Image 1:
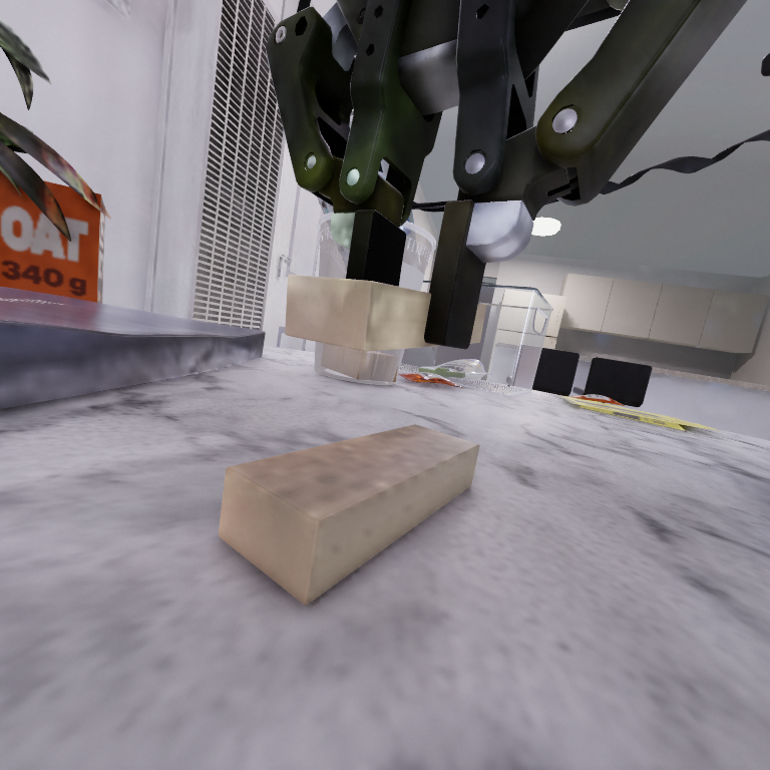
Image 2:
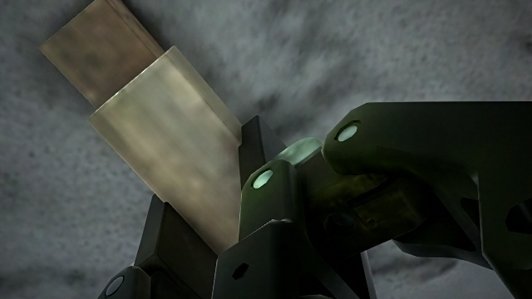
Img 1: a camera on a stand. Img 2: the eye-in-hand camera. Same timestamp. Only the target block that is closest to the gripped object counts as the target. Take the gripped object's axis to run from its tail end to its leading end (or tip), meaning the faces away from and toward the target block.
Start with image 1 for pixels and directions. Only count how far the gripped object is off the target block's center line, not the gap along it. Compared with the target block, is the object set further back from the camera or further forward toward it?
Further back

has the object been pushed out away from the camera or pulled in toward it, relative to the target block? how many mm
pushed out away from the camera, 24 mm

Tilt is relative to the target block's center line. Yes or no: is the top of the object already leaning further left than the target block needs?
yes

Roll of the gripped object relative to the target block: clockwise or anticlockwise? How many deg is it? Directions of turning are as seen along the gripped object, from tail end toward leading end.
Anticlockwise, 1 degree

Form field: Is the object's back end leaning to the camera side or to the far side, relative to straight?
The back end leans 5° to the camera side.

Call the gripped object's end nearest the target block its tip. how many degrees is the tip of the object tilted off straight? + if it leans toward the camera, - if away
-5°

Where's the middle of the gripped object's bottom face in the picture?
(403, 339)

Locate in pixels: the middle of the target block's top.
(386, 452)

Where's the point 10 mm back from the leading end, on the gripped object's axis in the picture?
(407, 308)

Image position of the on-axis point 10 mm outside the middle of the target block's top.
(393, 415)

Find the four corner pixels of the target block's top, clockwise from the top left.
(222, 466), (414, 423), (482, 444), (318, 523)

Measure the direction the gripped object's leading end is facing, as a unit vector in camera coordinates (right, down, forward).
[-0.11, 0.97, 0.22]

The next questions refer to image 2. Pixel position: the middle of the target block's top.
(156, 117)

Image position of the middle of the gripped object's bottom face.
(231, 181)

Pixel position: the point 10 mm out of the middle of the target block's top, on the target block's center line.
(152, 129)

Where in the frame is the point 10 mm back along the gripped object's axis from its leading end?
(229, 196)

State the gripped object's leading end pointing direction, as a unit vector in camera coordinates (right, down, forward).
[0.00, -0.33, 0.95]

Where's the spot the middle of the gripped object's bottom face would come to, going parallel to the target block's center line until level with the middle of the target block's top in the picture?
(229, 140)

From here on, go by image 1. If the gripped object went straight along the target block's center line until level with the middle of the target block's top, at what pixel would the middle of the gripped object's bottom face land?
(388, 428)
